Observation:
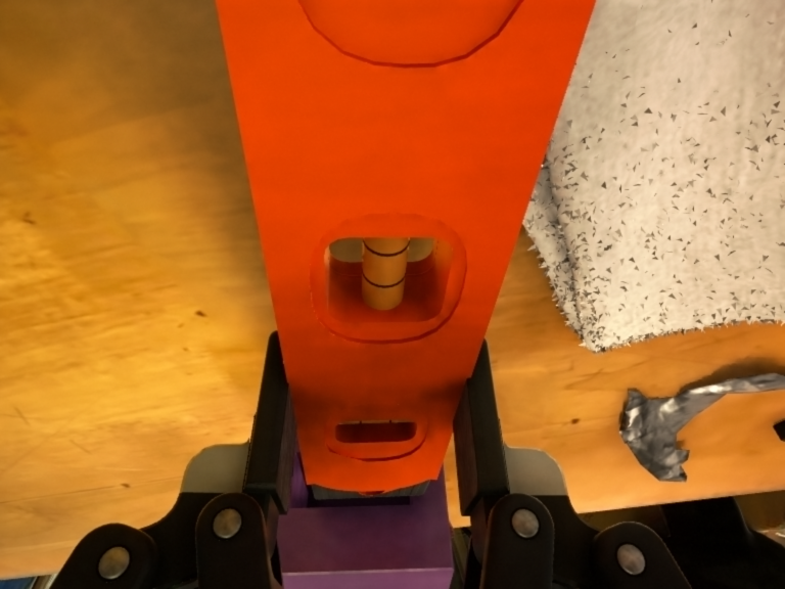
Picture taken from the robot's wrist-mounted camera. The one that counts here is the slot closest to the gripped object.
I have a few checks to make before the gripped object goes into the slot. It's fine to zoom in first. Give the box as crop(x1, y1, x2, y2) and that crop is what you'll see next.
crop(20, 109, 500, 589)
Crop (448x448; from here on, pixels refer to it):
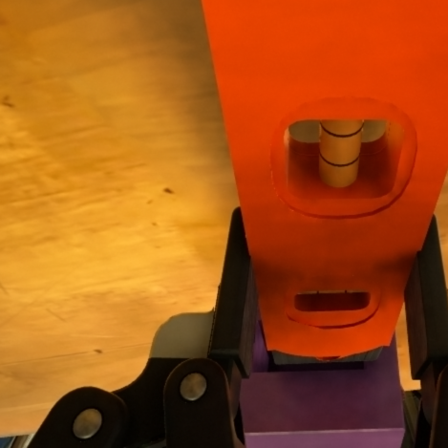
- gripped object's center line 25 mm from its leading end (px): (327, 326)
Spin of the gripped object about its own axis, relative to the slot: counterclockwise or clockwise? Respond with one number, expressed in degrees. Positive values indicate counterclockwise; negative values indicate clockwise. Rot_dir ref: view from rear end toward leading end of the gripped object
2
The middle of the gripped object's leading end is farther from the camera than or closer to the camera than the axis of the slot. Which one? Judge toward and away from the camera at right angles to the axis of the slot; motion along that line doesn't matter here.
closer
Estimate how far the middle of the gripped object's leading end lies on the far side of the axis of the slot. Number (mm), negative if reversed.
-5.2
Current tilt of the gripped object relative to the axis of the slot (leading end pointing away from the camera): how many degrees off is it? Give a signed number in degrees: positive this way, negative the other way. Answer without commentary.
3
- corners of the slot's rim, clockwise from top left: (256, 320), (365, 317), (367, 369), (251, 372)
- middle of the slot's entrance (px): (310, 343)
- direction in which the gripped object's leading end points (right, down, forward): [-0.06, 0.65, 0.76]
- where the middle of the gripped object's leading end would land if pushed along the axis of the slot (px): (326, 354)
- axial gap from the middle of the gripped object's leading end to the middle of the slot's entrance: 1.5 mm
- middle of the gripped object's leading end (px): (326, 352)
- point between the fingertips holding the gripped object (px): (334, 220)
